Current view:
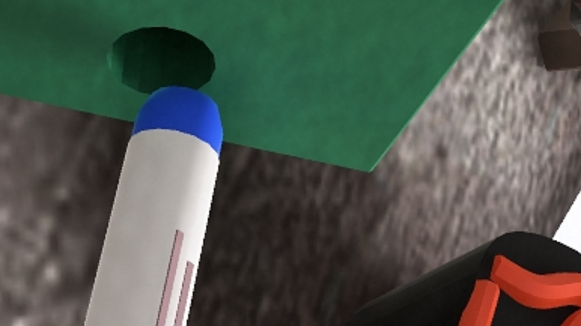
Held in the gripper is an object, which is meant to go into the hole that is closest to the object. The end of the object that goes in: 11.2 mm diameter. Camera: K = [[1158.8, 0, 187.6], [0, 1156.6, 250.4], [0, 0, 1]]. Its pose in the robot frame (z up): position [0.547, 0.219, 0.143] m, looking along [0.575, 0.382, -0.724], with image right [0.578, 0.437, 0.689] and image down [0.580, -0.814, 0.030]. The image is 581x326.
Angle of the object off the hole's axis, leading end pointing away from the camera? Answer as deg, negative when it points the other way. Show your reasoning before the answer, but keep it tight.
If it were straight, the object would be seen about 53° from end-on
It's seen about 59° from end-on
Its rear end leans 59 - 53 = 6° away from the camera, so its leading end points toward the camera
So: -6
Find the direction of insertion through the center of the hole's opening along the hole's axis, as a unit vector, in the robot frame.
[-0.18, 0.92, -0.34]
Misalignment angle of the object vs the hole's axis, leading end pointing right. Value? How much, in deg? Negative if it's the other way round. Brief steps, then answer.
Leading end at (186, 94)
20 mm back along its center line: (155, 235)
If it were straight, that would be at (176, 230)
The difference has a component of 20.7 px left
At about 8.47 px/mm, that's 20.7 / 8.47 = 2.4 mm
Its rear end leans asin(2.4 / 20) = 7° that way, so its leading end points right
So: 7
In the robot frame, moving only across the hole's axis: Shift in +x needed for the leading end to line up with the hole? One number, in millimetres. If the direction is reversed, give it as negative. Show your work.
Move right ≈ -3.5 mm, along [0.64, 0.38, 0.67]
Move away from the camera ≈ -2.1 mm, along [0.75, -0.10, -0.66]
x: -3.5 × 0.64 + -2.1 × 0.75 = -3.8 mm
So: -3.8
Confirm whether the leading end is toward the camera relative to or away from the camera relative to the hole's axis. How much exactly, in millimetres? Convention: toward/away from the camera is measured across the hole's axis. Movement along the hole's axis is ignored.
away, 2.1 mm
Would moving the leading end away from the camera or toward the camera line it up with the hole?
toward
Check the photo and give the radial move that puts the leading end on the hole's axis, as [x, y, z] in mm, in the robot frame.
[-3.8, -1.1, -1.0]
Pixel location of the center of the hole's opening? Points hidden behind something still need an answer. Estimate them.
(161, 62)
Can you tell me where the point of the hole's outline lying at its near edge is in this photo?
(163, 26)
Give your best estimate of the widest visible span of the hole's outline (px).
110 px
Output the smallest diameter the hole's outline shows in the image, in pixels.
69 px
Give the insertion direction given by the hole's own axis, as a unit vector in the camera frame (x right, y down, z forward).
[0.06, -0.87, 0.50]
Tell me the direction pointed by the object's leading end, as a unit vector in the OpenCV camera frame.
[0.19, -0.90, 0.40]
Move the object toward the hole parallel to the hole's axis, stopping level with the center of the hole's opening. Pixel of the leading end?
(188, 75)
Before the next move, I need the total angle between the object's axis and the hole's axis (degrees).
9°
